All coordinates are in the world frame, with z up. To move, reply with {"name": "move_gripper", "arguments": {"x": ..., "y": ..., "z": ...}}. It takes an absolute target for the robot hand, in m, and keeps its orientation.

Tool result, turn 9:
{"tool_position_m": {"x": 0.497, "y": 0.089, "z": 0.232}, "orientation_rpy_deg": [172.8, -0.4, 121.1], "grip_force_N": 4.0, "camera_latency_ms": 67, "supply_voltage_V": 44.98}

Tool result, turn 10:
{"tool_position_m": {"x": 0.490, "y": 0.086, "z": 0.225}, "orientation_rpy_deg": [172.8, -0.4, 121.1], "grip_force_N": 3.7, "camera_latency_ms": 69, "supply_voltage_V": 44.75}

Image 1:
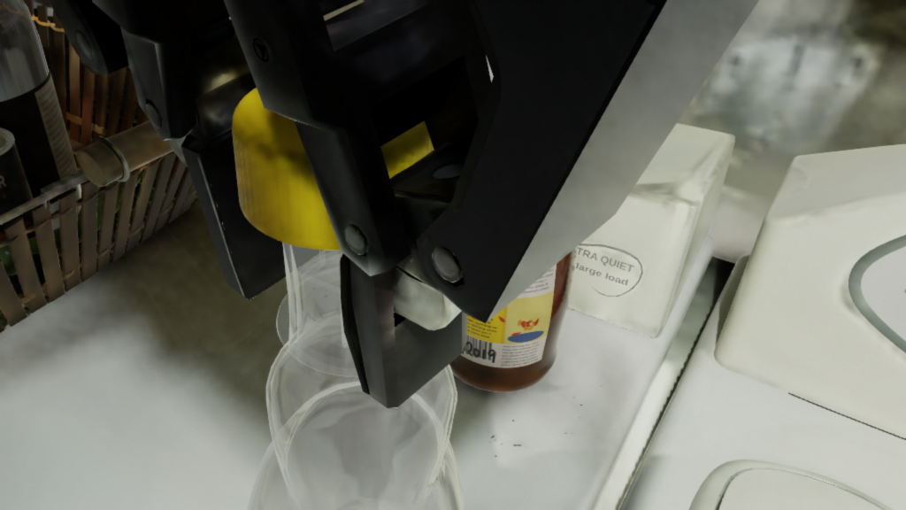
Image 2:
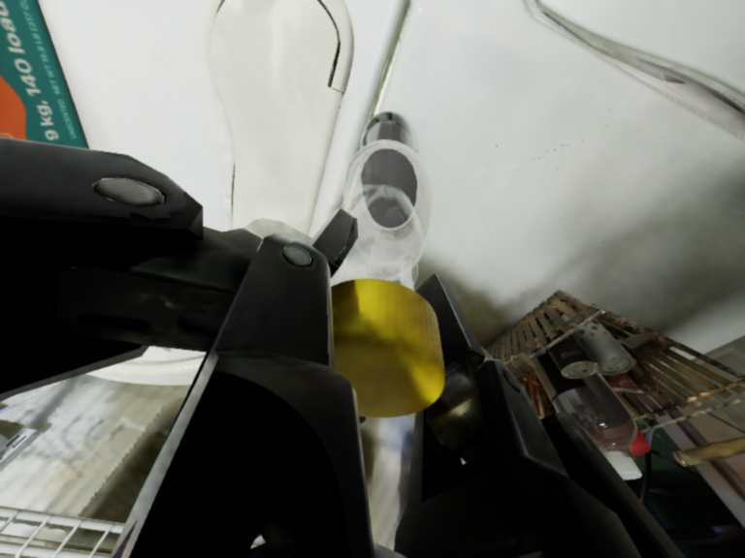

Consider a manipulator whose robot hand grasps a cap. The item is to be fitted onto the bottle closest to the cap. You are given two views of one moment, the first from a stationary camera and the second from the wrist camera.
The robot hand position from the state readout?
{"x": 0.490, "y": 0.086, "z": 0.225}
